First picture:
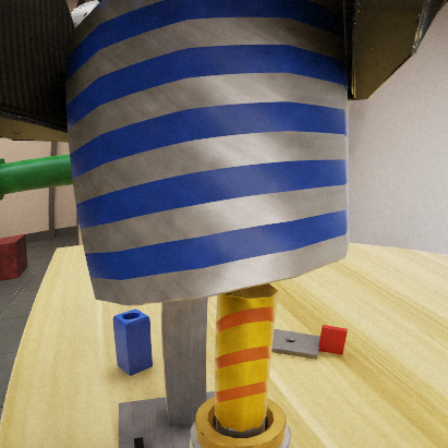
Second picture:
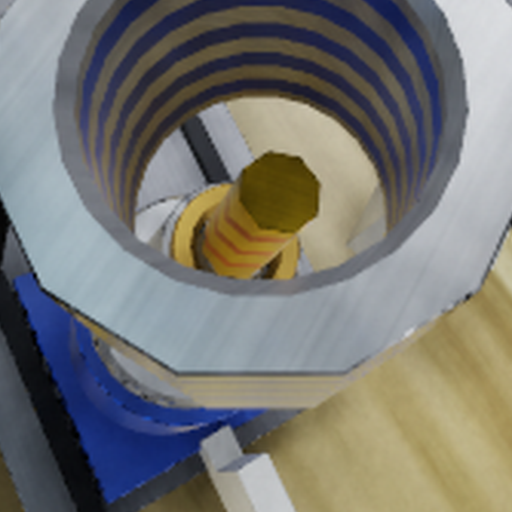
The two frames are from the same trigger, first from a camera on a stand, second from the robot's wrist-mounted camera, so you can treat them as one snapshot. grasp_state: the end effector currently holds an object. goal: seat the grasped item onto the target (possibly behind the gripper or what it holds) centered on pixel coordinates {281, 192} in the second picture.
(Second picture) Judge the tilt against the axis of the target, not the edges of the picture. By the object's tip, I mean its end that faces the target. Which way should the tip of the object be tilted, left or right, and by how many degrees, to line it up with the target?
Left, 13 degrees
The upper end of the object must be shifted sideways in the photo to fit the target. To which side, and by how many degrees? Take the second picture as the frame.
Right, 13°
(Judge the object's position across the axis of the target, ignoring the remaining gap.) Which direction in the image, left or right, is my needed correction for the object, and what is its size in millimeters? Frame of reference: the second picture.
Right, 4.4 mm
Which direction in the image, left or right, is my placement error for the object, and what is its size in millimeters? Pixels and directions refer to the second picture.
Left, 4.4 mm
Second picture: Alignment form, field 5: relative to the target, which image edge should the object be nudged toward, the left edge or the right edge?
Right edge
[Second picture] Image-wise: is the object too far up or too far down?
Too far down
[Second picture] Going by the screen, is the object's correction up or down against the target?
The correction is up on the screen.
